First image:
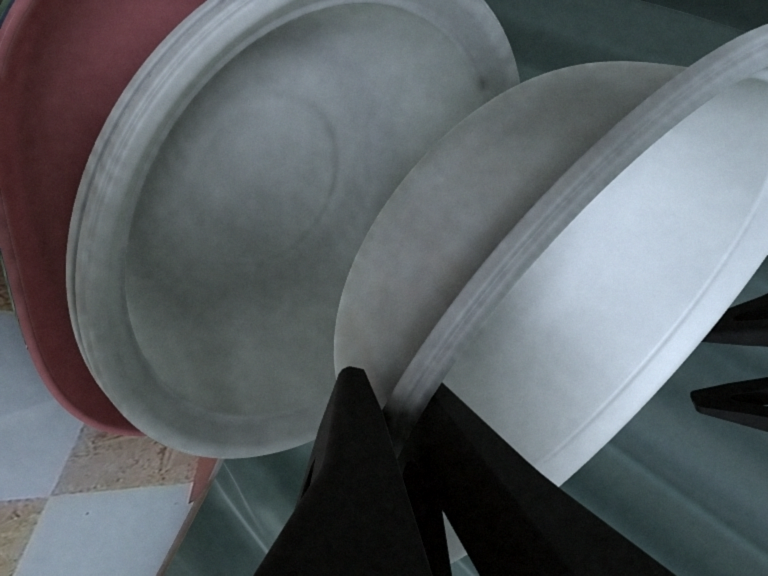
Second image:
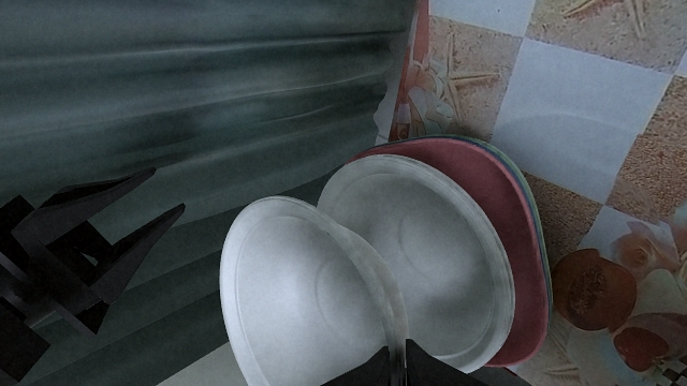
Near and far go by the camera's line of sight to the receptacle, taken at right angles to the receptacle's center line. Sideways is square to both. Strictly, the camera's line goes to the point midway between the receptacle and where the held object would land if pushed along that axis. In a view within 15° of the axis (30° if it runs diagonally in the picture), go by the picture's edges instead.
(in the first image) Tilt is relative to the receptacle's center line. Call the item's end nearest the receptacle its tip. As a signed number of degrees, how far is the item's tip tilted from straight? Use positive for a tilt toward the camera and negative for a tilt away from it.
+3°

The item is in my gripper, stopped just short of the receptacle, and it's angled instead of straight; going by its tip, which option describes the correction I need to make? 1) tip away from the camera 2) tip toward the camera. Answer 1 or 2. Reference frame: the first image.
1

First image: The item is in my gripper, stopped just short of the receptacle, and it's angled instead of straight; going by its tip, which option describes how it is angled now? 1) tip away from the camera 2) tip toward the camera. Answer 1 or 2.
2

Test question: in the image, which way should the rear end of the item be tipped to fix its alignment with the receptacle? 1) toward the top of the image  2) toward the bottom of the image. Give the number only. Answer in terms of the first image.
1

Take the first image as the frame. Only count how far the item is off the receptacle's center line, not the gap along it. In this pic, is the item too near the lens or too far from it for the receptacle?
Too far

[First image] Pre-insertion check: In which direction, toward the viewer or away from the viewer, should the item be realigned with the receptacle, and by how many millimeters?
Toward the viewer, 7.2 mm

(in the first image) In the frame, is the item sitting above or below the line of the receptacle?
Above

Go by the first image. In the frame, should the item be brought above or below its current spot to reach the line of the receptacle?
Below

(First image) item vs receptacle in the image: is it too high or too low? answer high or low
high
